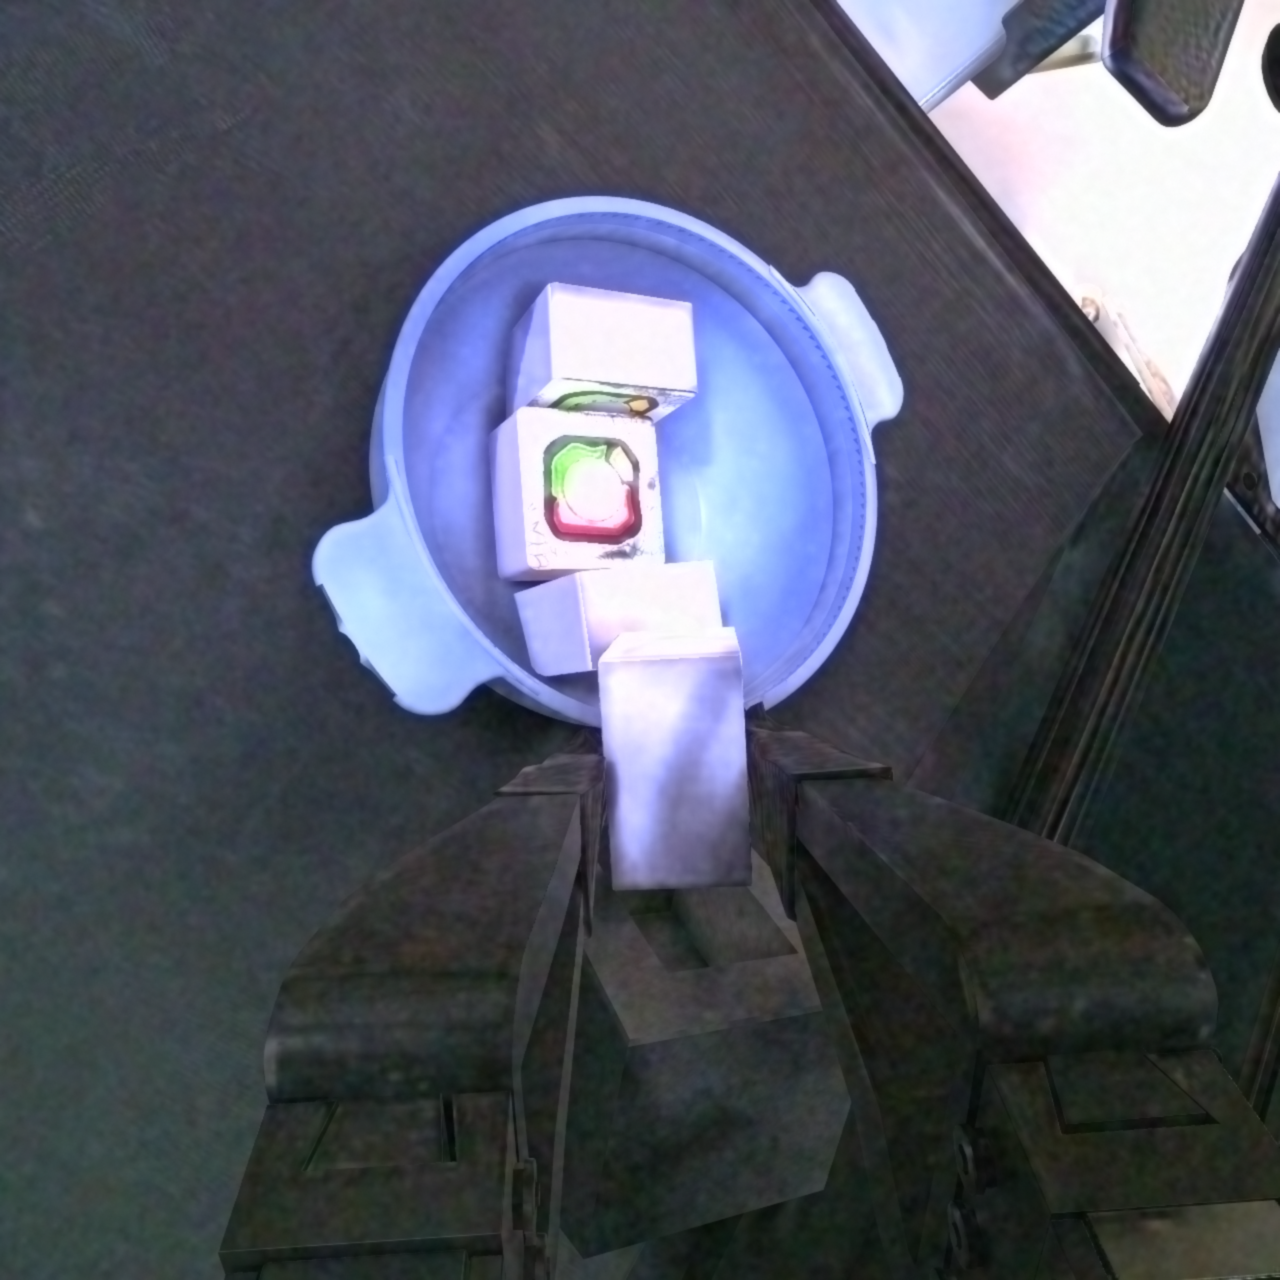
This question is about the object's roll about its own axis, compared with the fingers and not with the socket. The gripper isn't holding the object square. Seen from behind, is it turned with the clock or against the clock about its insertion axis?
It's turned with the clock.
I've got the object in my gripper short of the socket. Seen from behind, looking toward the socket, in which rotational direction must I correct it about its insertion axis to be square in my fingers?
Counter-clockwise
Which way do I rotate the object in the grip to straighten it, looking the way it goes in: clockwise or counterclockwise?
counterclockwise
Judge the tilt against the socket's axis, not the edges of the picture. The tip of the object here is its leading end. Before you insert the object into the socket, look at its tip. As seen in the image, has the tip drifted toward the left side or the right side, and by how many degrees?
The right side, 15 degrees
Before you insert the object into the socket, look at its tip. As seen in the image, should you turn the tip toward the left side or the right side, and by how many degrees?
The left side, 15 degrees
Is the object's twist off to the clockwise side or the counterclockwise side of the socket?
clockwise
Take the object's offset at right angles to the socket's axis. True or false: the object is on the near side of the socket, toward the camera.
False
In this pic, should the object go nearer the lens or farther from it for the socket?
Nearer
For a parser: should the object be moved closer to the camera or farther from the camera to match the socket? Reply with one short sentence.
It should be moved closer to the camera.
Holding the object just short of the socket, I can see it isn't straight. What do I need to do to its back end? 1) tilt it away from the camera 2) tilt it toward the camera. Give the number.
2
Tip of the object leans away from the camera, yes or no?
No
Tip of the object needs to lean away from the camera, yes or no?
Yes
